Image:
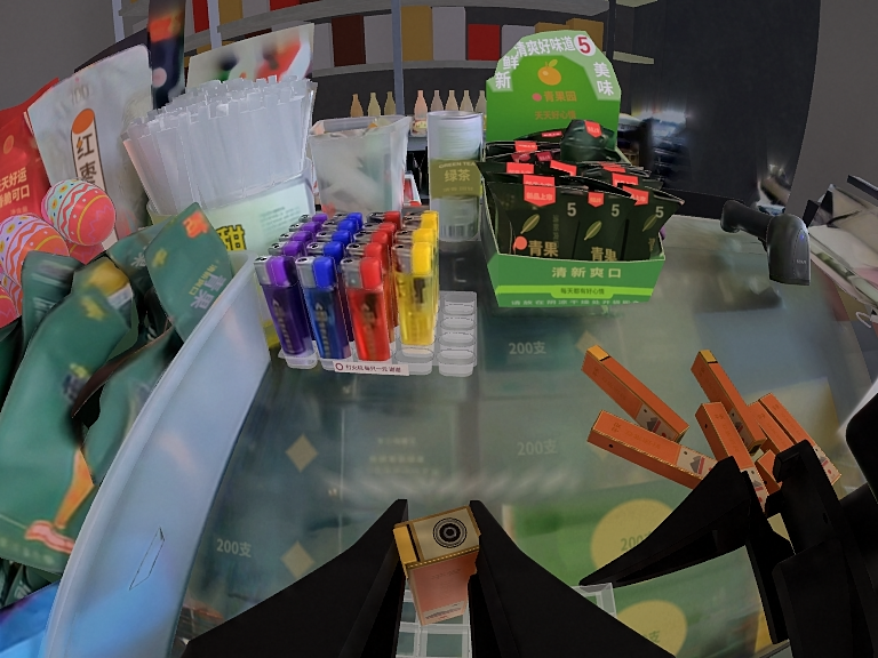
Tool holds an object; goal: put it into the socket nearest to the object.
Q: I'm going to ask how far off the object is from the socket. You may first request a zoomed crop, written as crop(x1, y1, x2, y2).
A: crop(370, 520, 500, 650)
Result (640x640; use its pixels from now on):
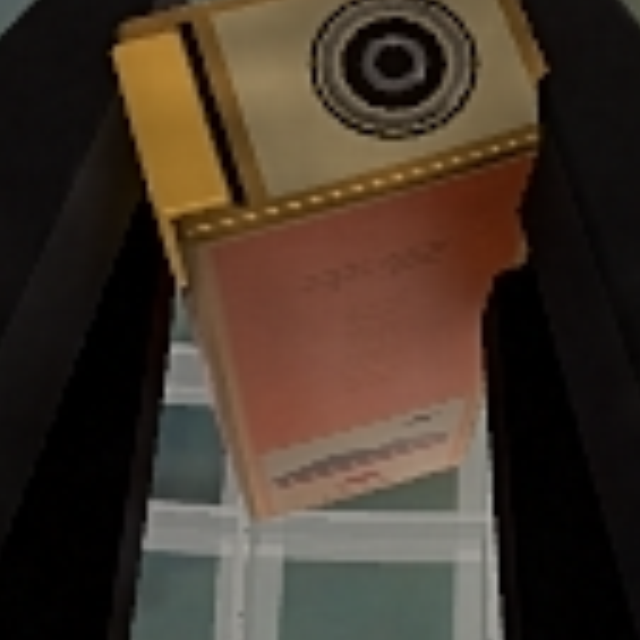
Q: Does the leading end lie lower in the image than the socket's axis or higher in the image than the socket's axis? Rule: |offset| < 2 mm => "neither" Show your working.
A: Leading end at (337, 432), socket at (371, 437)
Gap along the axis ≈ 0.8 mm
Pushed straight in, it lands at (338, 434)
Its miss has a component of 3.1 px up in the image
Scale that way ≈ 11.48 px/mm
Offset = 3.1 / 11.48 = 0.3 mm
So: neither
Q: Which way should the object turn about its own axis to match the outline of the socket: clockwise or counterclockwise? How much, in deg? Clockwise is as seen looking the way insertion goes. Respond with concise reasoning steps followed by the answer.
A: Across its leading end, its midline runs from (229, 461) to (444, 401)
Matched to the socket, that would run from (225, 428) to (450, 433)
So it's rolled about 19° counterclockwise
So: Clockwise, 19°
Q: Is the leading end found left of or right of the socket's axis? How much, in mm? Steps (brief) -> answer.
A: Leading end at (337, 432), socket at (371, 437)
Gap along the axis ≈ 0.8 mm
Pushed straight in, it lands at (338, 434)
Its miss has a component of 33.7 px left
Scale that way ≈ 12.88 px/mm
Offset = 33.7 / 12.88 = 2.6 mm
So: Left, 2.6 mm
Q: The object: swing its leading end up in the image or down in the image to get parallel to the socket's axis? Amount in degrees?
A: Down, 1°
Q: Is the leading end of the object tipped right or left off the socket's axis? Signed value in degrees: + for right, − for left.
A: -1
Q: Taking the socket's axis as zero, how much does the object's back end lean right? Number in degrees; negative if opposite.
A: 1
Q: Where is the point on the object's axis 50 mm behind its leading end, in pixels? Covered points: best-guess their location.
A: (339, 269)
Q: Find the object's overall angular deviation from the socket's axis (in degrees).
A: 2°
